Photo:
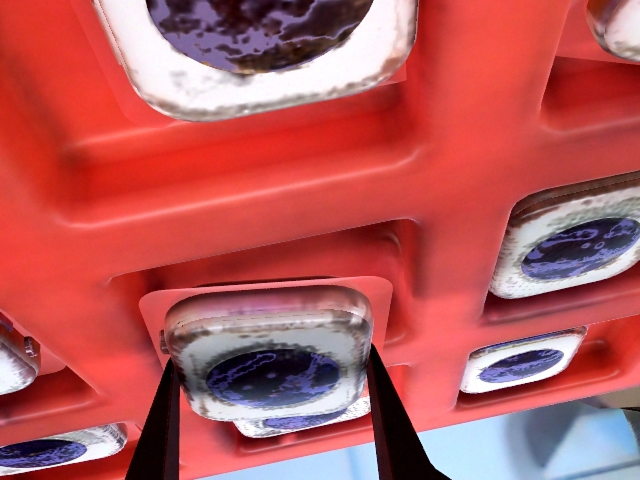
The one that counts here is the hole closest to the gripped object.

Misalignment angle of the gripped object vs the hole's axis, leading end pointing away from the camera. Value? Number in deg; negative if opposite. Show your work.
If it were straight, the gripped object would be seen about 67° from end-on
It's seen about 61° from end-on
Its rear end leans 67 - 61 = 6° towards the camera, so its leading end points away from the camera
Final answer: 6

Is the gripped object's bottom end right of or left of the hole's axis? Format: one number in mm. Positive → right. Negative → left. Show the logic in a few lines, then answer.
Leading end at [271, 334], hole at [281, 315]
Gap along the axis ≈ 3.8 mm
Pushed straight in, it lands at [269, 317]
Its miss has a component of 12.7 px left
Scale that way ≈ 4.89 px/mm
Offset = 12.7 / 4.89 = 2.6 mm
Final answer: -2.6

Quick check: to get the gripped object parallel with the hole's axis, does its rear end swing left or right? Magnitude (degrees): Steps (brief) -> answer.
Leading end at [271, 334]
10 mm back along its center line: [274, 380]
If it were straight, that would be at [279, 381]
The difference has a component of 5.3 px left
At about 5.15 px/mm, that's 5.3 / 5.15 = 1.0 mm
Its rear end leans asin(1.0 / 10) = 6° that way, so its leading end points right
Final answer: 6° right

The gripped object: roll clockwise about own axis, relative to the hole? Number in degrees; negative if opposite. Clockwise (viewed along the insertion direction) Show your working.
Across its leading end, its midline runs from [175, 341] to [367, 327]
Matched to the hole, that would run from [176, 346] to [367, 323]
So it's rolled about 6° clockwise
Final answer: 6
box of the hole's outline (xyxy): [91, 213, 427, 387]
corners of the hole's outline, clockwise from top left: [91, 283], [427, 213], [414, 337], [177, 387]
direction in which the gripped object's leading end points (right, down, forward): [-0.09, -0.81, 0.59]
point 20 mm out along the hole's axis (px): [298, 409]
